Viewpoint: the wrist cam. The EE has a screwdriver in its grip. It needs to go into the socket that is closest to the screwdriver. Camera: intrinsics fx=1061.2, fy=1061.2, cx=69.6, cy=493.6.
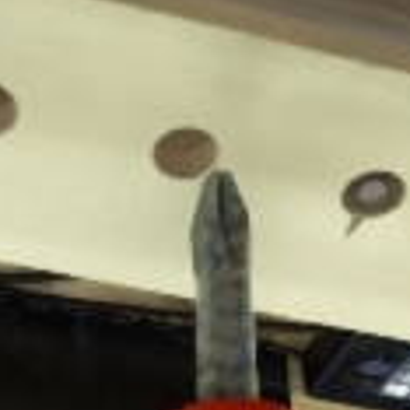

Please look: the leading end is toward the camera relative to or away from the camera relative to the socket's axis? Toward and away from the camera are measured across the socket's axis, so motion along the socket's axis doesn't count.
Toward
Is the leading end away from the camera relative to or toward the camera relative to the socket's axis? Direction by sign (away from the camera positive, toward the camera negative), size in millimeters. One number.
-5.2
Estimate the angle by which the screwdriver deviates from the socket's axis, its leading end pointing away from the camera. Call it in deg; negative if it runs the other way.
-9
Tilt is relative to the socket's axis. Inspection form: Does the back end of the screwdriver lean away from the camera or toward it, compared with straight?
The back end leans 9° away from the camera.
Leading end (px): [218, 174]
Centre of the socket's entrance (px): [185, 154]
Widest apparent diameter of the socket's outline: 62 px
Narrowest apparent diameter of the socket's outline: 48 px
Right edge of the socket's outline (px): [216, 152]
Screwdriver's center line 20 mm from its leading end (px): [222, 266]
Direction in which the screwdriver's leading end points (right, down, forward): [0.02, -0.93, 0.36]
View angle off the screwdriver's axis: 53 degrees
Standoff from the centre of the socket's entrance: 11.8 mm
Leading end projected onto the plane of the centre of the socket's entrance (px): [216, 130]
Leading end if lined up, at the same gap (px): [186, 197]
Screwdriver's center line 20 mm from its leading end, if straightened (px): [222, 255]
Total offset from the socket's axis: 8.1 mm
